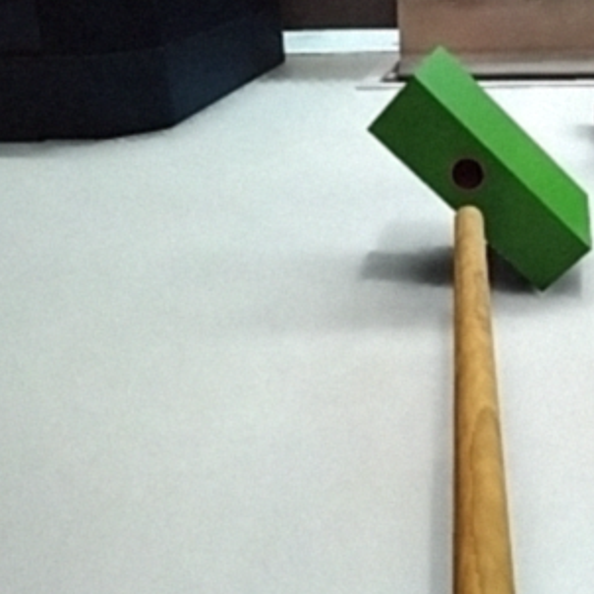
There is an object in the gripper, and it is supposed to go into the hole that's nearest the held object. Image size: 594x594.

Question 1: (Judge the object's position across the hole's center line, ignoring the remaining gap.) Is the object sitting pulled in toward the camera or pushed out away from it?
Pushed out away from the camera, 5.2 mm.
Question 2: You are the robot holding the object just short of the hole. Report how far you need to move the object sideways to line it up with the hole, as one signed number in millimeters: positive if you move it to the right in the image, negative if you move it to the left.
-4.3 mm
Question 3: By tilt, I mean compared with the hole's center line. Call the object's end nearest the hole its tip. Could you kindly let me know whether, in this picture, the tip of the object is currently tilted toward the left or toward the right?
The tip is tilted toward the left.
